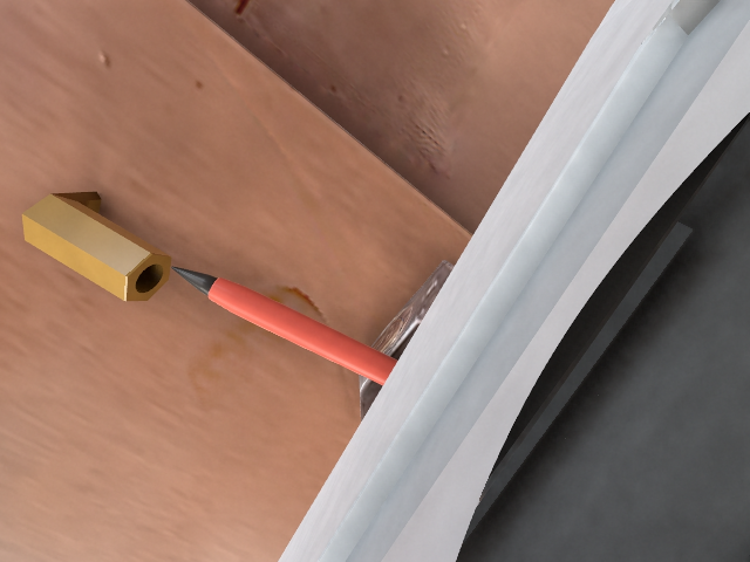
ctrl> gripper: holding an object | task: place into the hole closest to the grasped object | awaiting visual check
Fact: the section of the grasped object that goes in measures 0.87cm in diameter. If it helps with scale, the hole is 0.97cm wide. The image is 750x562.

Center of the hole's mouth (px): [149, 278]
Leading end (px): [171, 267]
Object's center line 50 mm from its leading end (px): [322, 340]
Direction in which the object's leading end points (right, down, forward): [-0.88, -0.45, -0.11]
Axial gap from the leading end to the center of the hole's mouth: 3 mm
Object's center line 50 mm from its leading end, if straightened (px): [314, 351]
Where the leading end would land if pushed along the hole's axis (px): [163, 262]

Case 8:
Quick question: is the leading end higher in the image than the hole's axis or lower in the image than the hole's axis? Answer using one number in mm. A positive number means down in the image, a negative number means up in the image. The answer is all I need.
-6

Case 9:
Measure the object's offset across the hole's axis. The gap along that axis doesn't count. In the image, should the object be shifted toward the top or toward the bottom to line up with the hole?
Toward the bottom

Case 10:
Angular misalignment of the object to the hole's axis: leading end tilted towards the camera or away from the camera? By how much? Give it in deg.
Towards, 11°

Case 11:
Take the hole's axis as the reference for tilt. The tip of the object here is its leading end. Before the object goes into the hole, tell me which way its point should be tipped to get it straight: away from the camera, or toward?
Away

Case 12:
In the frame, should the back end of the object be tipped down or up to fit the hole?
down

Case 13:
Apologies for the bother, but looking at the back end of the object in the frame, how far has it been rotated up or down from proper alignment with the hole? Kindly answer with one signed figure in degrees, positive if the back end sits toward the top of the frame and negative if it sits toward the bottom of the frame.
+5°
